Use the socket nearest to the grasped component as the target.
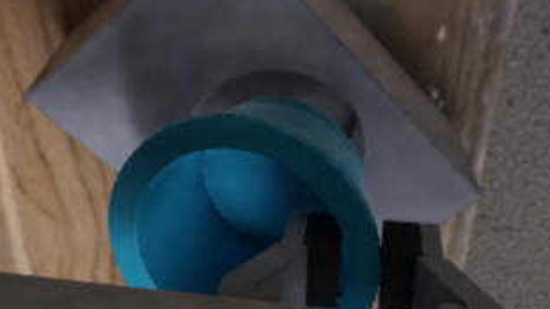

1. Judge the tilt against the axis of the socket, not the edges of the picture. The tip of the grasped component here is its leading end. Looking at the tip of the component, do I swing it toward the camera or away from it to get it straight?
Toward
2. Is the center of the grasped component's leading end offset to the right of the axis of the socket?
Yes
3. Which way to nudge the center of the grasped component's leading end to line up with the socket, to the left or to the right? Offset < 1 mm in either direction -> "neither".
Left
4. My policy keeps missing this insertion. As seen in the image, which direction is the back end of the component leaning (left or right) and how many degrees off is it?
Left, 15 degrees
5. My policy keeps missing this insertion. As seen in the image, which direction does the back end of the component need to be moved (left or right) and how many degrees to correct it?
Right, 15 degrees
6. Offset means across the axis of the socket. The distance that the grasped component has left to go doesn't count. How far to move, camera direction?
5.2 mm away from the camera.
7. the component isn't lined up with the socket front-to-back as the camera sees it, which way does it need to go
back, away from the camera
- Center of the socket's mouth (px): (273, 150)
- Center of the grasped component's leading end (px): (280, 176)
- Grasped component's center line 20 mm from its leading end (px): (262, 207)
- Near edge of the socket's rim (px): (275, 69)
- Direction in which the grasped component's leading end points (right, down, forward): [0.25, -0.30, 0.92]
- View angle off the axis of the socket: 35 deg
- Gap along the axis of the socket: 21.8 mm
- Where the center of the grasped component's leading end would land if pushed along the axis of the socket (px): (280, 138)
